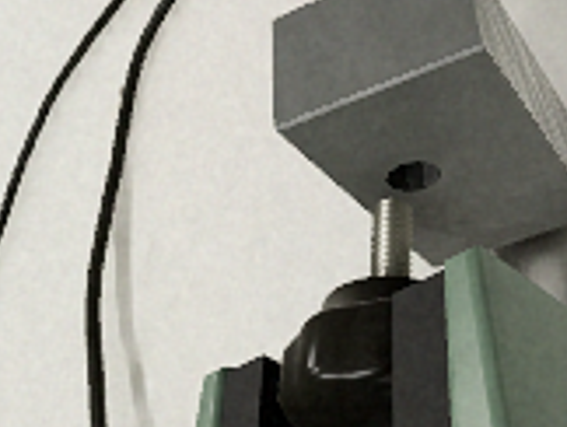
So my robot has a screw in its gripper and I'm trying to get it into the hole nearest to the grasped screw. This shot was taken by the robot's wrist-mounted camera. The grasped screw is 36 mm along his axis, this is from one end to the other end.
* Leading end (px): [392, 211]
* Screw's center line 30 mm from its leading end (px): [388, 400]
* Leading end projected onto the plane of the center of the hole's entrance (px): [391, 201]
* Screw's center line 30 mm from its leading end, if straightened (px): [417, 411]
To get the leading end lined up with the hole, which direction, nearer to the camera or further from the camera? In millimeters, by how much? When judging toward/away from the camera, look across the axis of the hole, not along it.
Nearer, 5.8 mm
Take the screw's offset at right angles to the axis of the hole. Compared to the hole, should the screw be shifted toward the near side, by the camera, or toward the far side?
Toward the near side, 5.8 mm.
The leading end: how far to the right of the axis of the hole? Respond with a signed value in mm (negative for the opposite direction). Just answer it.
-3.6
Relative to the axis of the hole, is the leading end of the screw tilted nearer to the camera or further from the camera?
Further
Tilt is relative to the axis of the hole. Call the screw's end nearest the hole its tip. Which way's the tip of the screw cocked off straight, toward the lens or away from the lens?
Away
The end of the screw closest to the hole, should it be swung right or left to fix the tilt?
It should be swung left.
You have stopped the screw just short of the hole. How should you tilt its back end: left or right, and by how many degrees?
Right, 6.4°
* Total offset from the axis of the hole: 6.8 mm
